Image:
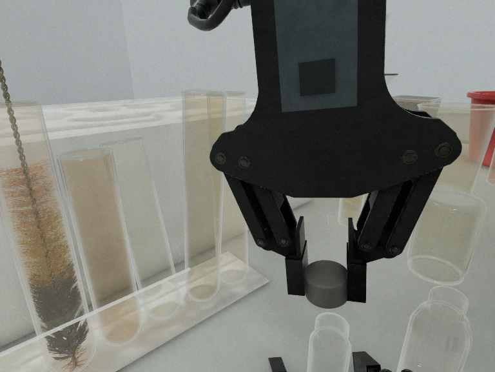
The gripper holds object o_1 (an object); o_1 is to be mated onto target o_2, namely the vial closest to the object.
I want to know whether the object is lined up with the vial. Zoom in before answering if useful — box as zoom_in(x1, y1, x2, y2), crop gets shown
zoom_in(280, 250, 390, 360)
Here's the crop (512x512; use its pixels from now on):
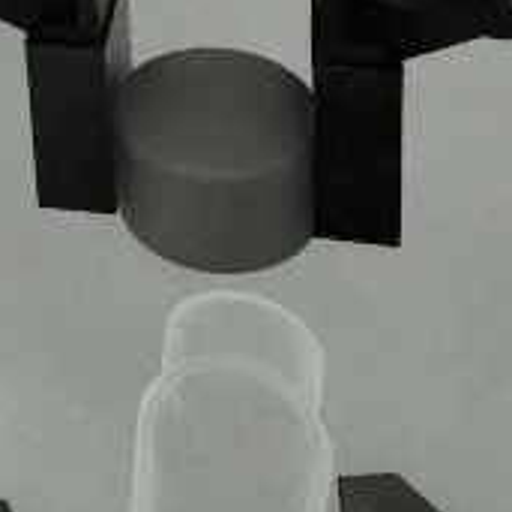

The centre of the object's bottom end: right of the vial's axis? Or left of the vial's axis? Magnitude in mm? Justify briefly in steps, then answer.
Leading end at [218, 203], vial at [244, 336]
Gap along the axis ≈ 15.7 mm
Pushed straight on, it lands at [206, 323]
Its miss has a component of 38.9 px left
Scale that way ≈ 9.99 px/mm
Offset = 38.9 / 9.99 = 3.9 mm
Answer: 3.9 mm left

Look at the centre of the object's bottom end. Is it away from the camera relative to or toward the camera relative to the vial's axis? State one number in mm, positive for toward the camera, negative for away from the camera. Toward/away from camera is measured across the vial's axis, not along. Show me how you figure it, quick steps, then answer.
Leading end at [218, 203], vial at [244, 336]
Gap along the axis ≈ 15.7 mm
Pushed straight on, it lands at [206, 323]
Its miss has a component of 4.5 px away from the camera
Scale that way ≈ 7.03 px/mm
Offset = 4.5 / 7.03 = 0.6 mm
Answer: -0.6

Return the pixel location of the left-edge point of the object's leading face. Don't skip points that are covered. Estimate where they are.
[117, 190]

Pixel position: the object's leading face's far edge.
[225, 137]

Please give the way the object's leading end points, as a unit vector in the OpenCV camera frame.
[0.12, 0.92, 0.36]

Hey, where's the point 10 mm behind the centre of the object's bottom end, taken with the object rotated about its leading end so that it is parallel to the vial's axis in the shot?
[225, 121]

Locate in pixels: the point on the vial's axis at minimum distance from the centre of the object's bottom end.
[257, 215]
